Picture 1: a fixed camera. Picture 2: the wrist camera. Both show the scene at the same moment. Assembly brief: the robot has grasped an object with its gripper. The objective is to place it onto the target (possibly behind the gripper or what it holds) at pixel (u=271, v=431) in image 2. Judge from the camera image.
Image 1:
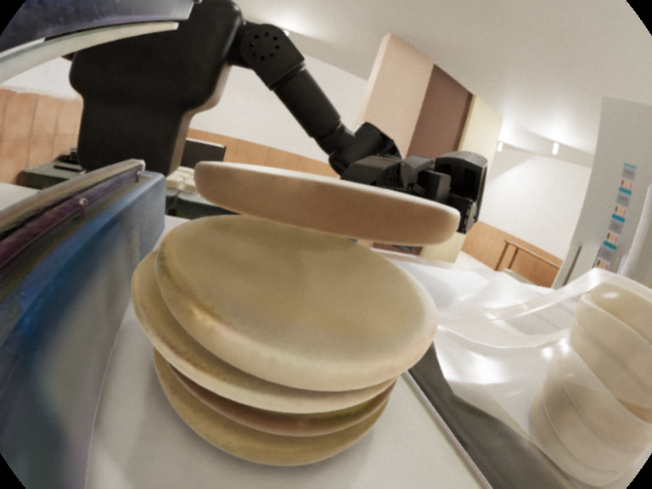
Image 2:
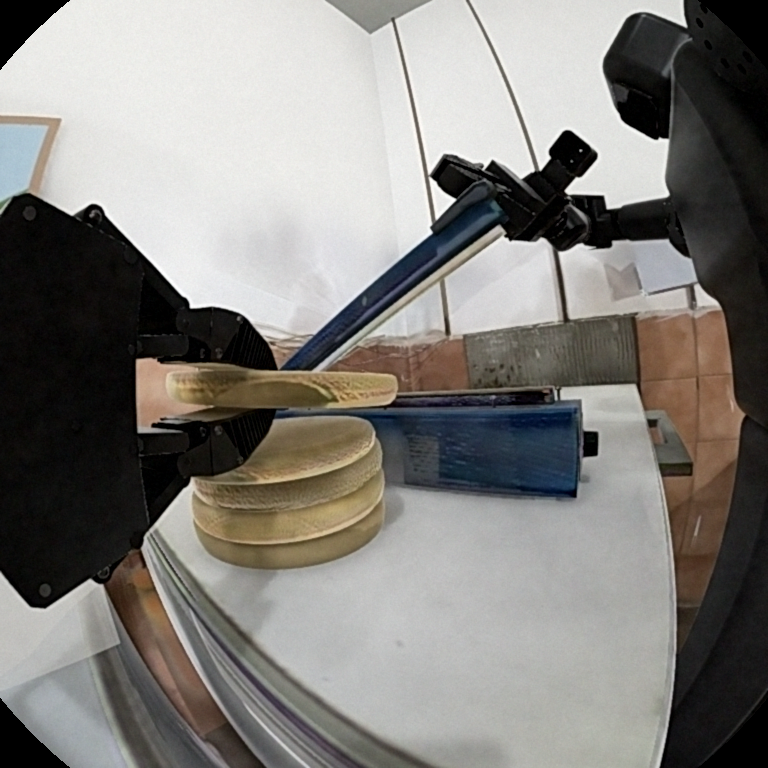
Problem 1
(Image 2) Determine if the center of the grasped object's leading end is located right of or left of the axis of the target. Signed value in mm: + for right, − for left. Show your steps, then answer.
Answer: Leading end at (278, 399), target at (271, 431)
Gap along the axis ≈ 24.6 mm
Pushed straight on, it lands at (283, 436)
Its miss has a component of 10.8 px right
Scale that way ≈ 1.42 px/mm
Offset = 10.8 / 1.42 = 7.6 mm
Answer: 7.6
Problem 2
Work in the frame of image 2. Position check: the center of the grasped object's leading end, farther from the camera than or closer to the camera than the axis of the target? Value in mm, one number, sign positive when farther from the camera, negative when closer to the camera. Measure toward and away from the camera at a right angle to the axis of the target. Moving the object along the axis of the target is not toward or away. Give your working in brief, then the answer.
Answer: Image 2: leading end at (278, 399), target at (271, 431)
Image 1: leading end at (320, 205), target at (309, 259)
Let g be the gap along the axis, d the offset away from image 2's camera, and s the offset to the right in image 2
s ≈ 7.6 mm
In image 2 it looks 20.5 mm out along the axis: 0.99 g + 0.15 d = 20.5
In image 1 it looks 32.0 mm out along the axis: 0.94 g - 0.34 d + 0.06 s = 32.0
Solving: g = 24.5 mm, d = -25.0 mm
Answer: -25.0
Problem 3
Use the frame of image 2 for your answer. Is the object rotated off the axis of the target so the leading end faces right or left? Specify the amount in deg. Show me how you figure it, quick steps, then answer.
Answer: Leading end at (278, 399)
10 mm back along its center line: (278, 383)
If it were straight, that would be at (276, 383)
The difference has a component of 1.8 px right
At about 1.51 px/mm, that's 1.8 / 1.51 = 1.2 mm
Its tail end leans asin(1.2 / 10) = 7° that way, so its leading end points left
Answer: Left, 7°
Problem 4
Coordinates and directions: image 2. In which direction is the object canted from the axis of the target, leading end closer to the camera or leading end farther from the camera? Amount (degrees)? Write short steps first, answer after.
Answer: If it were straight, the object would be seen about 86° from end-on
It's seen about 87° from end-on
Its tail end leans 87 - 86 = 1° farther from the camera, so its leading end points closer to the camera
Answer: Closer, 1°
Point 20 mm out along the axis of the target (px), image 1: (320, 223)
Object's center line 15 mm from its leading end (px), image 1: (325, 181)
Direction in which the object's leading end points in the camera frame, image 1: [-0.18, 0.95, 0.26]
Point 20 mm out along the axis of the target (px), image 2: (268, 404)
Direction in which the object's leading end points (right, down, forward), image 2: [-0.02, 1.00, 0.01]
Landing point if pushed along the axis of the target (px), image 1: (309, 244)
